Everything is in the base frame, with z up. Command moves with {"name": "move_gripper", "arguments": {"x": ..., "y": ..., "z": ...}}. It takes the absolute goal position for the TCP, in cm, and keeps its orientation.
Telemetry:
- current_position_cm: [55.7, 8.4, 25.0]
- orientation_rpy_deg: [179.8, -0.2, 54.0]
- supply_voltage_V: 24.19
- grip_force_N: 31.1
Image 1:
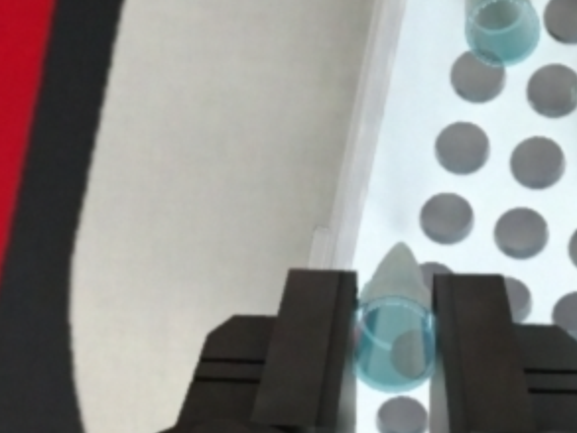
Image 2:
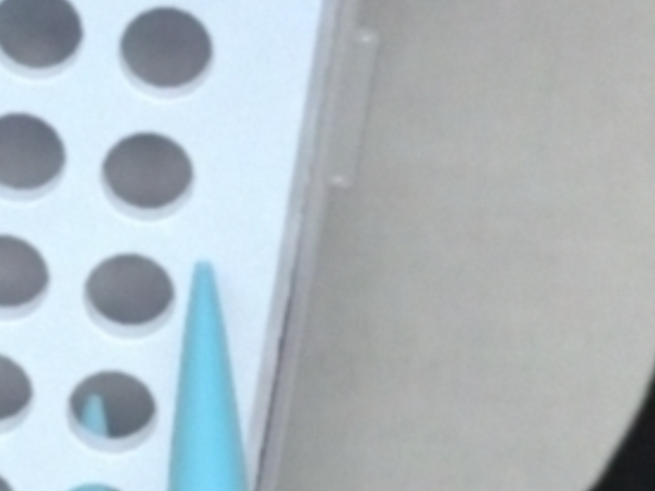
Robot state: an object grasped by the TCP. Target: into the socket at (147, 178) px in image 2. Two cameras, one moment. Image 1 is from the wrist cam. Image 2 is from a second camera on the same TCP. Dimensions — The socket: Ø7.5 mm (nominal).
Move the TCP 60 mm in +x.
{"name": "move_gripper", "arguments": {"x": 61.7, "y": 8.4, "z": 25.0}}
